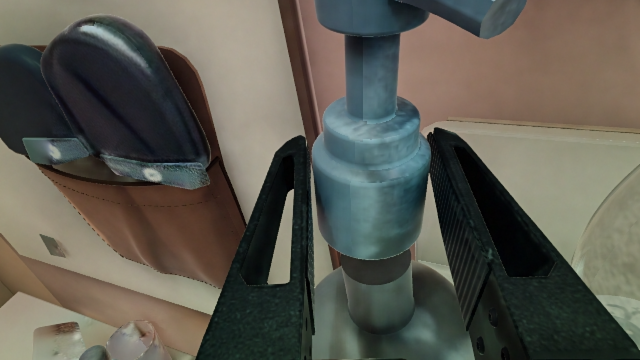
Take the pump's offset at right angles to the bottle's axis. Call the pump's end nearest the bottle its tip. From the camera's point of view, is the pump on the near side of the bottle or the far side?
The near side.

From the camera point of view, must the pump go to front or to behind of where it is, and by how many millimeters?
To behind, 7 mm

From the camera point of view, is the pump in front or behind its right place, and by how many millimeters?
In front, 7 mm

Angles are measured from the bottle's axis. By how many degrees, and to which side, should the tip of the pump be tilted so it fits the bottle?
5° to the right
